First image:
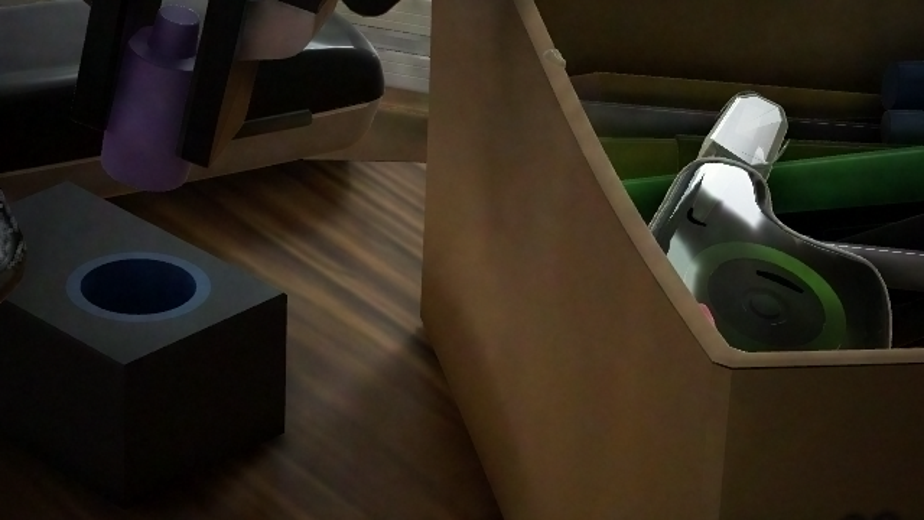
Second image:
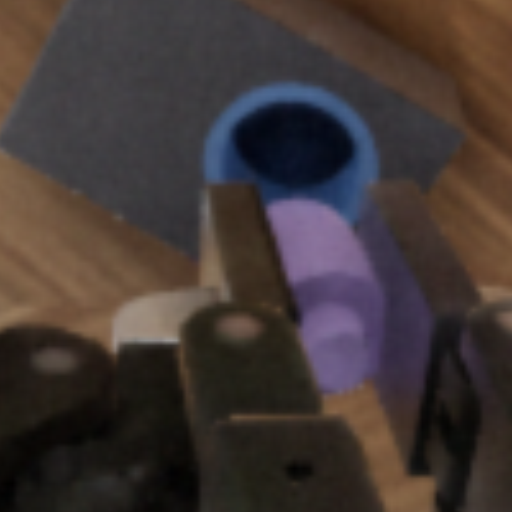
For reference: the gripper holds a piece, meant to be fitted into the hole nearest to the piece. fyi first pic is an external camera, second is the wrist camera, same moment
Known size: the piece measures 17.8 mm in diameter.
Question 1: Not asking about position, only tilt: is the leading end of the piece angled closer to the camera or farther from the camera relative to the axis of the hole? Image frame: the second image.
farther
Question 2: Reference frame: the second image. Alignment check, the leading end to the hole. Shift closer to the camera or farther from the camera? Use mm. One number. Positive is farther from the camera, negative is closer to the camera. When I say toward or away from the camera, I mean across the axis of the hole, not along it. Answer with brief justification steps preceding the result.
The second image: leading end at (294, 252), hole at (290, 168)
The first image: leading end at (143, 169), hole at (138, 286)
Let g be the gap along the axis, d the offset away from the second image's camera, and s the offset to the right in the second image
s ≈ 2.3 mm
In the second image it looks 11.6 mm out along the axis: 0.35 g + 0.94 d - 0.01 s = 11.6
In the first image it looks 22.0 mm out along the axis: 0.88 g - 0.44 d - 0.2 s = 22.0
Solving: g = 26.7 mm, d = 2.4 mm
So: -2.4
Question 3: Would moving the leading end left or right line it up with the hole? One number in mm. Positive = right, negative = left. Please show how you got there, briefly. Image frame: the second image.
Leading end at (294, 252), hole at (290, 168)
Gap along the axis ≈ 26.8 mm
Pushed straight in, it lands at (302, 183)
Its miss has a component of 14.3 px right
Scale that way ≈ 6.28 px/mm
Offset = 14.3 / 6.28 = 2.3 mm
So: -2.3
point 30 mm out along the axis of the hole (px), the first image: (137, 146)
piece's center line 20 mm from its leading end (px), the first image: (164, 76)
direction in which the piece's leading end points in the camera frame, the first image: [-0.24, 0.84, 0.49]
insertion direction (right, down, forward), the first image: [-0.04, 0.88, 0.47]
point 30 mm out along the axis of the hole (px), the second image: (279, 244)
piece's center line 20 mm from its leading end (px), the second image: (318, 315)
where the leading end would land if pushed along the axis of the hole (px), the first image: (144, 294)
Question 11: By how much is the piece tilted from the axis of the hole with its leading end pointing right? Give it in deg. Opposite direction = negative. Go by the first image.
-11
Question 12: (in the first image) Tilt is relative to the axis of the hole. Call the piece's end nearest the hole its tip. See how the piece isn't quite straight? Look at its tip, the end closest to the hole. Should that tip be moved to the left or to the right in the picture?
Right
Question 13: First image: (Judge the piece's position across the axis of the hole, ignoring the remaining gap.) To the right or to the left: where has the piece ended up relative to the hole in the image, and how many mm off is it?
To the right, 1.1 mm
